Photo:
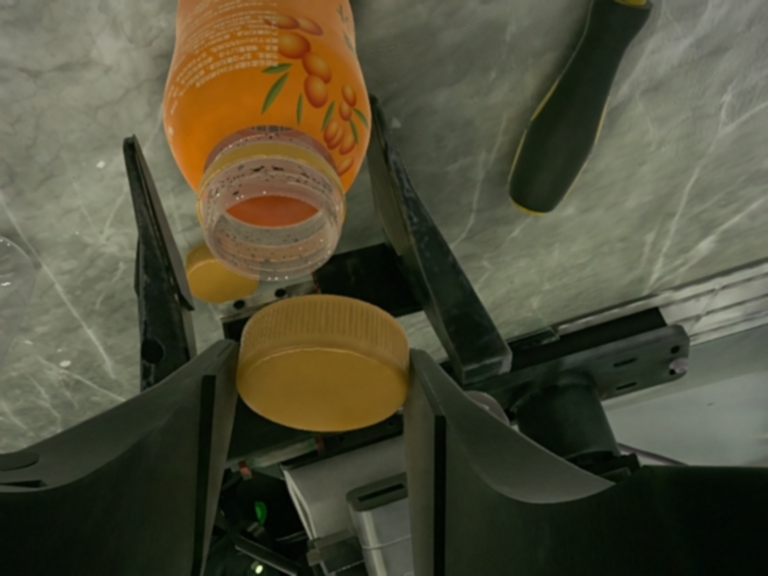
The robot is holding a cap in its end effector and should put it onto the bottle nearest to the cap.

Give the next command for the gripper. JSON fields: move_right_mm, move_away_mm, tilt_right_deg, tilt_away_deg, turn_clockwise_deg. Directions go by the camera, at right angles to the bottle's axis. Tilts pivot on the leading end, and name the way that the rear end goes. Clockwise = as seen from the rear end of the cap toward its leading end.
{"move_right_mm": -11.5, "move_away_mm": -5.9, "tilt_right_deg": 8, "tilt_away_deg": 1, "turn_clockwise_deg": 0}
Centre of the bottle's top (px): [273, 239]
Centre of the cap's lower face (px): [326, 347]
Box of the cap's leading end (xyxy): [241, 294, 408, 390]
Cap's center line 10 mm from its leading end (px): [323, 382]
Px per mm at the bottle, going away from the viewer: 2.6
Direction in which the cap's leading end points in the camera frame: [0.00, -0.76, 0.65]
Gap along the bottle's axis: 31 mm
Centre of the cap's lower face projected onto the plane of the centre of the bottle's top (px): [317, 252]
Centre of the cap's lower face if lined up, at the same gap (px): [276, 336]
